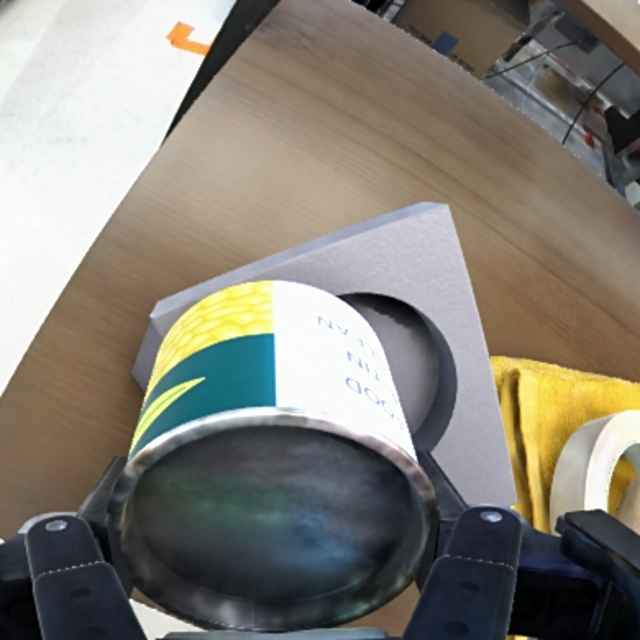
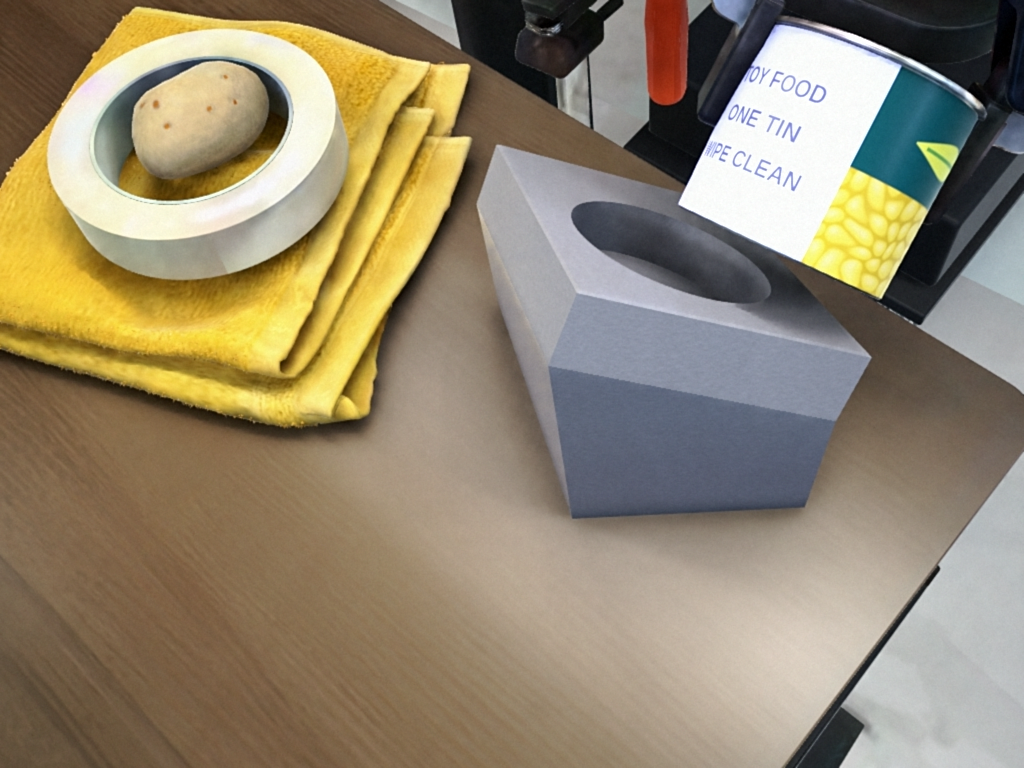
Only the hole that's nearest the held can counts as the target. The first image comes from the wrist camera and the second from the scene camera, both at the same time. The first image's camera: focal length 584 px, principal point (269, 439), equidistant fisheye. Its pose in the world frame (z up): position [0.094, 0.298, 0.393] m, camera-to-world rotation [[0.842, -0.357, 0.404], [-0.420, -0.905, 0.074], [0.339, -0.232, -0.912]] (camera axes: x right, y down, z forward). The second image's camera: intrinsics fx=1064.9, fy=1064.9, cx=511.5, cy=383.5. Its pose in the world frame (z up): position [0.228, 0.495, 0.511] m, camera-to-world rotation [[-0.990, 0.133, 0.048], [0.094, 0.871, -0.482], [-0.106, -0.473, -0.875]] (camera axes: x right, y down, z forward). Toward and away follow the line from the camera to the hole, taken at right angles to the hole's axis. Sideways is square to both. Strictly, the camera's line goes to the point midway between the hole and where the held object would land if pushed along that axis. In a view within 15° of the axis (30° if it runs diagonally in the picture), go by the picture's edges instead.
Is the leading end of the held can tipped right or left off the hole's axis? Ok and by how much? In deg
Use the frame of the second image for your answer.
Left, 2°

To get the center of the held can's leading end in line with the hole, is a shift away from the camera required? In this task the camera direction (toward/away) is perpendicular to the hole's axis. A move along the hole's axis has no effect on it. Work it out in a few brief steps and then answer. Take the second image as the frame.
The second image: leading end at (776, 252), hole at (671, 249)
The first image: leading end at (271, 388), hole at (358, 397)
Let g be the gap along the axis, d the offset away from the second image's camera, and s the offset to the right in the second image
s ≈ 28.3 mm
In the second image it looks 10.7 mm out along the axis: 0.95 g + 0.3 d - 0.01 s = 10.7
In the first image it looks -18.4 mm across the axis (right is positive): -0.68 d - 0.73 s = -18.4
Solving: g = 12.6 mm, d = -3.3 mm
Answer: Yes

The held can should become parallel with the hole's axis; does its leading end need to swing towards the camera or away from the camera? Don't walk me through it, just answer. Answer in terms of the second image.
Away

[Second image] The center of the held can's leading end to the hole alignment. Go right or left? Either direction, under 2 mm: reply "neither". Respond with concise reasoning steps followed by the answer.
Leading end at (776, 252), hole at (671, 249)
Gap along the axis ≈ 12.7 mm
Pushed straight in, it lands at (758, 291)
Its miss has a component of 96.4 px right
Scale that way ≈ 3.41 px/mm
Offset = 96.4 / 3.41 = 28.3 mm
Answer: Left
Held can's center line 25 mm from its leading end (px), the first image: (271, 447)
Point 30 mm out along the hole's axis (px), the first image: (383, 438)
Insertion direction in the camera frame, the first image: [-0.08, -0.41, 0.91]
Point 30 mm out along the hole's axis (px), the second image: (711, 156)
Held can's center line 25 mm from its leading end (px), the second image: (818, 172)
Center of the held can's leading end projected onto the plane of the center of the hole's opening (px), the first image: (267, 373)

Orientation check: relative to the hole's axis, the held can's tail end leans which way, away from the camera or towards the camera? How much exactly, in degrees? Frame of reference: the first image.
Away, 12°

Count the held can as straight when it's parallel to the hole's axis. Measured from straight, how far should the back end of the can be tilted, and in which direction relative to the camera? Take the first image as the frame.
12°, toward the camera
